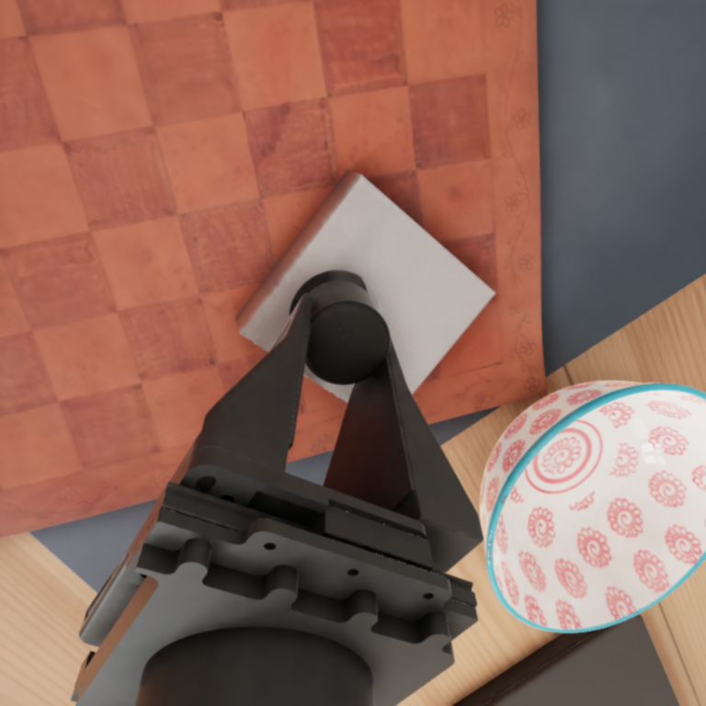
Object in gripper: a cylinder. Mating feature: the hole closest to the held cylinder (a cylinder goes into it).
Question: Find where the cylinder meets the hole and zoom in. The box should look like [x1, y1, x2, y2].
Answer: [220, 190, 410, 380]
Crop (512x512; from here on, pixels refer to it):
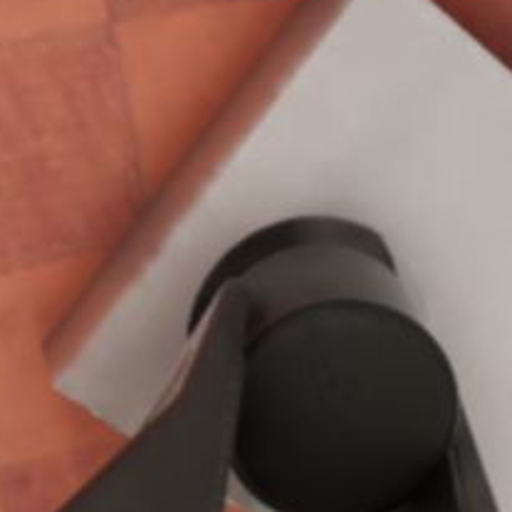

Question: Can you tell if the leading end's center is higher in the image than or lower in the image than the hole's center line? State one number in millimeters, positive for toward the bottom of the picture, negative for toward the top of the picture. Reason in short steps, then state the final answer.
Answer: Leading end at (316, 349), hole at (309, 337)
Gap along the axis ≈ 4.5 mm
Pushed straight in, it lands at (308, 338)
Its miss has a component of 0.8 px toward the bottom of the picture
Scale that way ≈ 7.1 px/mm
Offset = 0.8 / 7.1 = 0.1 mm
=> +0.1

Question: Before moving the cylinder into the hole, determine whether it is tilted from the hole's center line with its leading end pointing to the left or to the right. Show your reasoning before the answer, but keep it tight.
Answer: Leading end at (316, 349)
20 mm back along its center line: (337, 407)
If it were straight, that would be at (356, 400)
The difference has a component of 18.4 px to the left
At about 8.02 px/mm, that's 18.4 / 8.02 = 2.3 mm
Its back end leans asin(2.3 / 20) = 7° that way, so its leading end points to the right
=> Right

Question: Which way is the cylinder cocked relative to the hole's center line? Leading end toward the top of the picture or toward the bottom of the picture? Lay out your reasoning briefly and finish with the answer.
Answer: Leading end at (316, 349)
20 mm back along its center line: (337, 407)
If it were straight, that would be at (356, 400)
The difference has a component of 5.8 px toward the bottom of the picture
At about 7.78 px/mm, that's 5.8 / 7.78 = 0.7 mm
Its back end leans asin(0.7 / 20) = 2° that way, so its leading end points toward the top of the picture
=> Up

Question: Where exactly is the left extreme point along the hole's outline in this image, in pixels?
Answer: (186, 348)

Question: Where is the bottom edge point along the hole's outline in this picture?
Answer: (311, 453)

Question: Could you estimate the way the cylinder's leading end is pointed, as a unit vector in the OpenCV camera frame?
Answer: [-0.15, -0.40, 0.90]

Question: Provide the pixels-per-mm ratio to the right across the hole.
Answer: 7.2

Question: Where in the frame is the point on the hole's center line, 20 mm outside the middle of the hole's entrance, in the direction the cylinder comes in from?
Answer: (348, 387)
